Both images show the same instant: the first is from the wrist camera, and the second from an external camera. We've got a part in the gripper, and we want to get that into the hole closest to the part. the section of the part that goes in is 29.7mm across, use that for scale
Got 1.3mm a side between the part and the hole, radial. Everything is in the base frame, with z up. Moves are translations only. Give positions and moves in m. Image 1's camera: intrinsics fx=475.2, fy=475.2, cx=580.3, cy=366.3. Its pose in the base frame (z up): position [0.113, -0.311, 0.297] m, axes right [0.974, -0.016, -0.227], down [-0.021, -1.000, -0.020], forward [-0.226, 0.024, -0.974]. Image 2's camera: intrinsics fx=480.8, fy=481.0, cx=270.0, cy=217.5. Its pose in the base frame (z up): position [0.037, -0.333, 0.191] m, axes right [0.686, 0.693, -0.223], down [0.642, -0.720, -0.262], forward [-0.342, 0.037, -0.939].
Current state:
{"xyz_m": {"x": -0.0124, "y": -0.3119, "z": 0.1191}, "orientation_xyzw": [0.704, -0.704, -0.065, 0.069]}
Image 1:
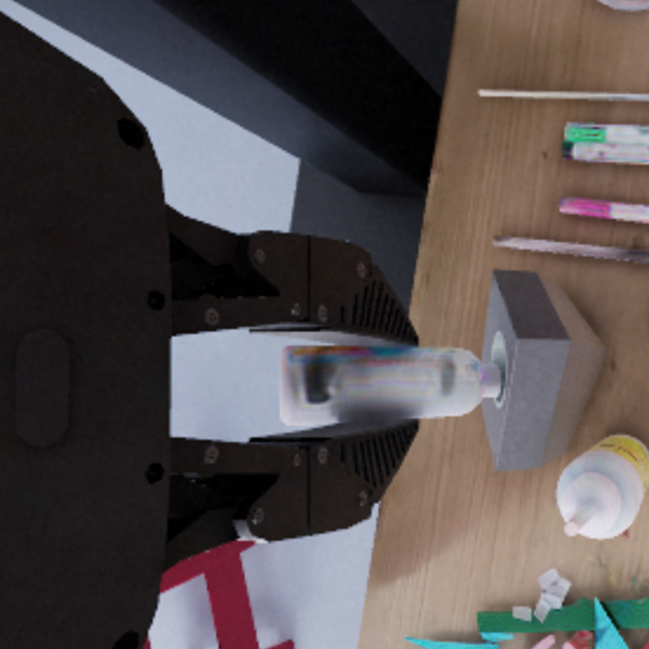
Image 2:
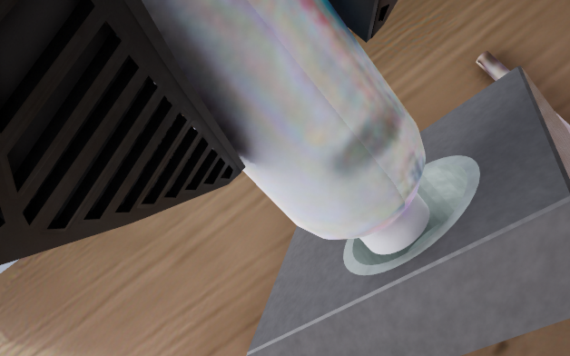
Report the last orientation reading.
[0.704, -0.704, -0.065, 0.069]

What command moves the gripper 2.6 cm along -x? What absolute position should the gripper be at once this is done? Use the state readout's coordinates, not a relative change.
{"x": -0.0384, "y": -0.3119, "z": 0.1191}

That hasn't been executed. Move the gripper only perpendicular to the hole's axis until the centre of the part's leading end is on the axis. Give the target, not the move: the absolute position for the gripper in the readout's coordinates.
{"x": -0.0173, "y": -0.3063, "z": 0.1120}
